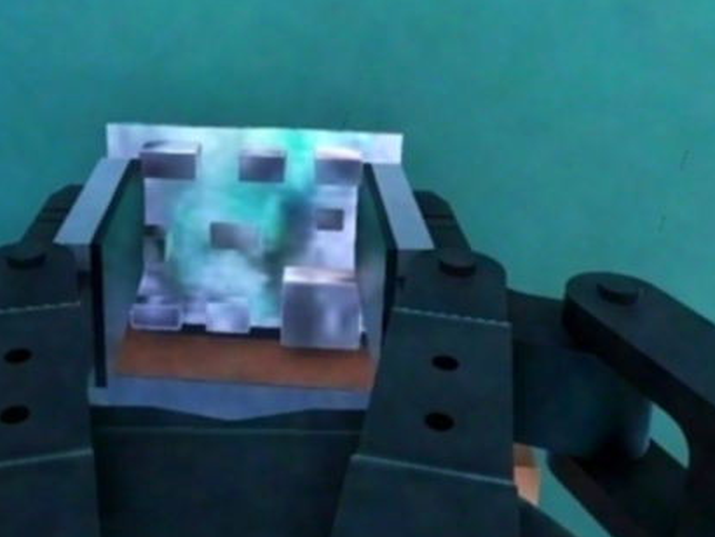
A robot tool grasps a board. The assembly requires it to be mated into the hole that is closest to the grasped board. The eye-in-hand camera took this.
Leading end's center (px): (249, 334)
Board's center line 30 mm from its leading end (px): (251, 179)
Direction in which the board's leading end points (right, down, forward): [-0.02, 0.97, 0.24]
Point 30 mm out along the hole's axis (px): (272, 175)
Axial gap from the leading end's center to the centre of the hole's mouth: 2 mm
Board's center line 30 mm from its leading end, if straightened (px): (253, 179)
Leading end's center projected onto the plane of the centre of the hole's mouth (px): (249, 343)
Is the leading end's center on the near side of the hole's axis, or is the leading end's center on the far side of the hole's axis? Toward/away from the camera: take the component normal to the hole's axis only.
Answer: Near side
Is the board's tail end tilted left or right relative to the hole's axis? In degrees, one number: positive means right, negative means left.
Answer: -1
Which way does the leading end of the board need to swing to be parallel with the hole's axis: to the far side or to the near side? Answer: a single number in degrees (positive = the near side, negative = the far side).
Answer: 0
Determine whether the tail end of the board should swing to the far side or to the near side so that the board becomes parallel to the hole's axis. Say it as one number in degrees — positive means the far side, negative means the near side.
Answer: 0
